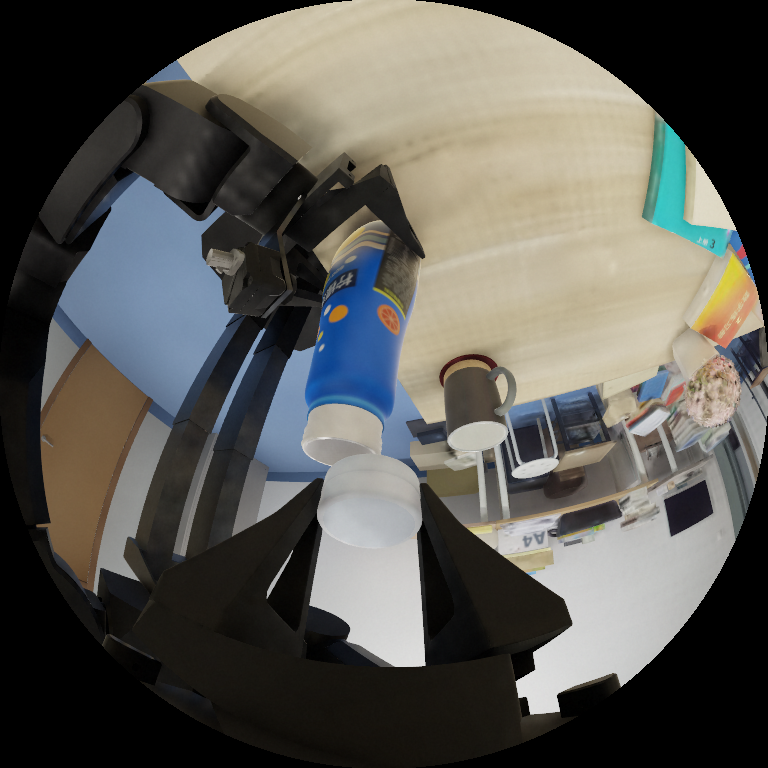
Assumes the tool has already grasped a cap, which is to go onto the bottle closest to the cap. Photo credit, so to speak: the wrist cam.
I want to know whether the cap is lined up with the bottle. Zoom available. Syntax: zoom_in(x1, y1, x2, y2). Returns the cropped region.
zoom_in(260, 340, 500, 580)
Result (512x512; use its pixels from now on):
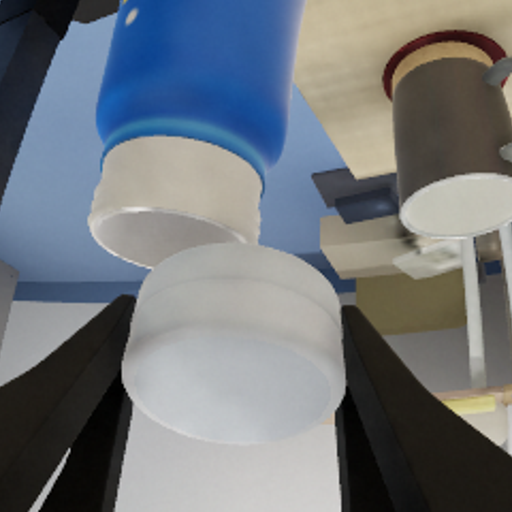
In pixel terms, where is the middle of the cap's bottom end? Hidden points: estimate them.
(238, 315)
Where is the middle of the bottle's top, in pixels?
(171, 245)
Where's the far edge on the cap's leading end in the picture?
(227, 371)
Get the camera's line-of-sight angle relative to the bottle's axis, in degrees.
67.8 degrees
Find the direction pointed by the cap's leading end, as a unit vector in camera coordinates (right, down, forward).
[0.02, -0.44, 0.90]
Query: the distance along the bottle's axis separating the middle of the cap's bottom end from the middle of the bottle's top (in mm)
11.6 mm
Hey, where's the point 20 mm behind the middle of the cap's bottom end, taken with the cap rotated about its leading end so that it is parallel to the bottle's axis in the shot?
(230, 411)
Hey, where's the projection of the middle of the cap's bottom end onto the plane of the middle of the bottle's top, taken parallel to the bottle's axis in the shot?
(243, 263)
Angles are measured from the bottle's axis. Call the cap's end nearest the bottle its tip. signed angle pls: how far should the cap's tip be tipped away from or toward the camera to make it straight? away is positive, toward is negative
-25.2°
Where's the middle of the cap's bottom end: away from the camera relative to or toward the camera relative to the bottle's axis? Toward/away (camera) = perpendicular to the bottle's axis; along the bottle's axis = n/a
Away
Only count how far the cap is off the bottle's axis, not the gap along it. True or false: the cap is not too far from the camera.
False
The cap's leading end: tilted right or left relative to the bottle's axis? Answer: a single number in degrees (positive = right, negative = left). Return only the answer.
1.3
